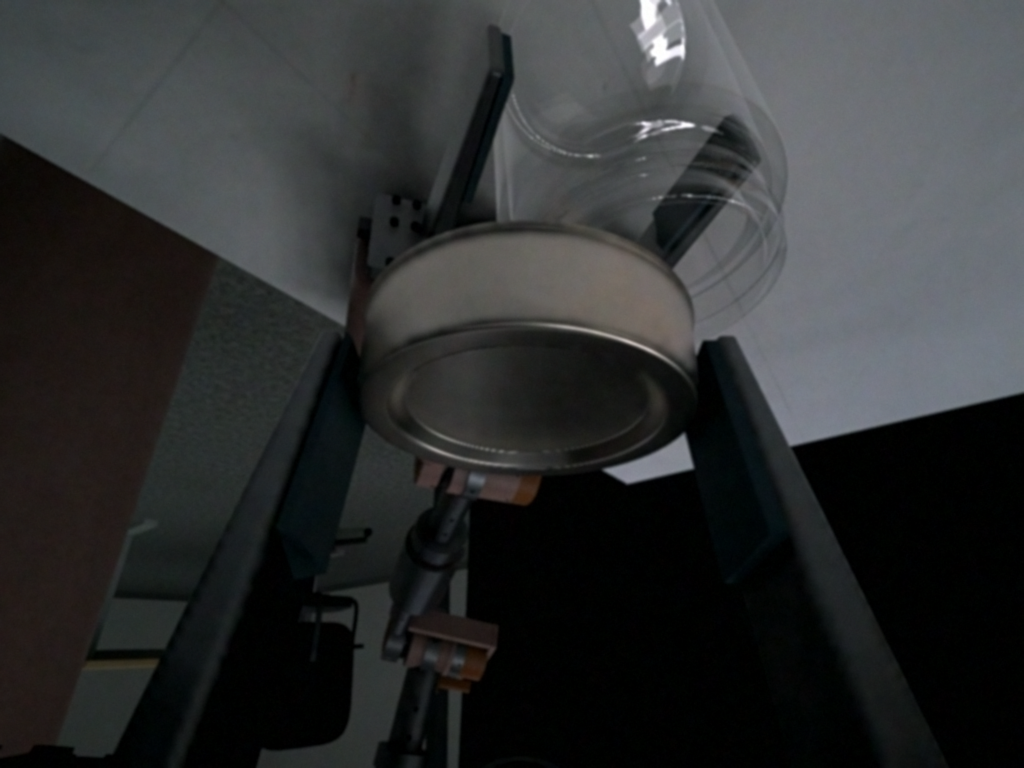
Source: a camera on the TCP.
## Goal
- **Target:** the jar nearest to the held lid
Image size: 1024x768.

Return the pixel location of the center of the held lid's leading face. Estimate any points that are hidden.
[526, 342]
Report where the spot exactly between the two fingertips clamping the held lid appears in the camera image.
[526, 370]
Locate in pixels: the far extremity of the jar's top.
[651, 357]
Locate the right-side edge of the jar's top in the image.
[785, 270]
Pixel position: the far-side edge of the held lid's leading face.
[552, 411]
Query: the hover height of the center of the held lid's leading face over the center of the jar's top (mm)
12.9 mm
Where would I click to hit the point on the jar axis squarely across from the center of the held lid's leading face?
[662, 337]
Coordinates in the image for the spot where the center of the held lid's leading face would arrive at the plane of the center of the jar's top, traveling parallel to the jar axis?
[523, 298]
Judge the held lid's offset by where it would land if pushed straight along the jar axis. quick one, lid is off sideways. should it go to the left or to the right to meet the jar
to the right
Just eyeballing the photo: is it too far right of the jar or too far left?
It's too far left.
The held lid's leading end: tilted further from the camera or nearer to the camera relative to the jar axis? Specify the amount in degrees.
further, 1 degree
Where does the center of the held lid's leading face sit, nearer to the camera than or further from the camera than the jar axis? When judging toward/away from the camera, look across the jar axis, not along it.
nearer
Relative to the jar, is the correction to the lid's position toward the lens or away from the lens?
Away from the lens
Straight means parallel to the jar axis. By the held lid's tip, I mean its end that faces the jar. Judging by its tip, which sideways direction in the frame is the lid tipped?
Right
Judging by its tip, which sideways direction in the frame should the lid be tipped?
Left
